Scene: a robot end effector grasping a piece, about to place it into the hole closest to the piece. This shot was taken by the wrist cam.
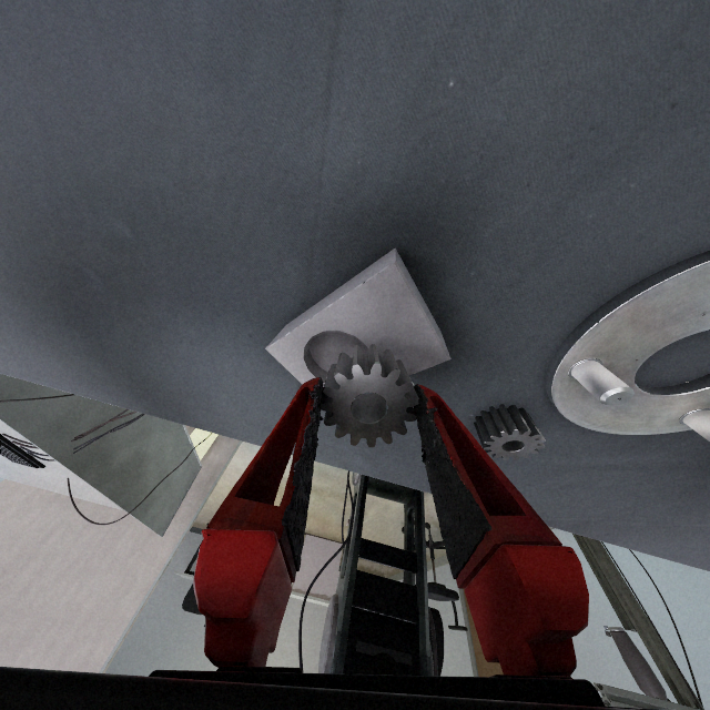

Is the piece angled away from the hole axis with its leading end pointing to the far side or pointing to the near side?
far side
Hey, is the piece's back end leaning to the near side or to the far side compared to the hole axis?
near side
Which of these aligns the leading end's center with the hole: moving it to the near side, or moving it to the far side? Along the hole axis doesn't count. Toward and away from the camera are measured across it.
far side
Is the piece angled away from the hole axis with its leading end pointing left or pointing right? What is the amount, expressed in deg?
left, 3.9°
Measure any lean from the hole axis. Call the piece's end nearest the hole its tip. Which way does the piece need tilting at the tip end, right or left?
Right
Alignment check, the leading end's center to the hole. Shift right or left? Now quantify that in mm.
left, 19.2 mm
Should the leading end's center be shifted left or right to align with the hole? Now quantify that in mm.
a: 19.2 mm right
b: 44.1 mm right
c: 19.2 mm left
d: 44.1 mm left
c
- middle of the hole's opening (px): [337, 361]
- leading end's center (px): [367, 381]
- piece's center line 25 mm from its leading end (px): [369, 408]
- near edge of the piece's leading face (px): [376, 344]
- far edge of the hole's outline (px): [332, 386]
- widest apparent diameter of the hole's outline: 71 px
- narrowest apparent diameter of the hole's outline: 55 px
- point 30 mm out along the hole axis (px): [325, 397]
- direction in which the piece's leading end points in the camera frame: [0.02, -0.34, 0.94]
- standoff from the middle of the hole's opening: 17.8 mm
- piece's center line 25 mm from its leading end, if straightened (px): [361, 420]
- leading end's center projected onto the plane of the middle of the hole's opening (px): [370, 361]
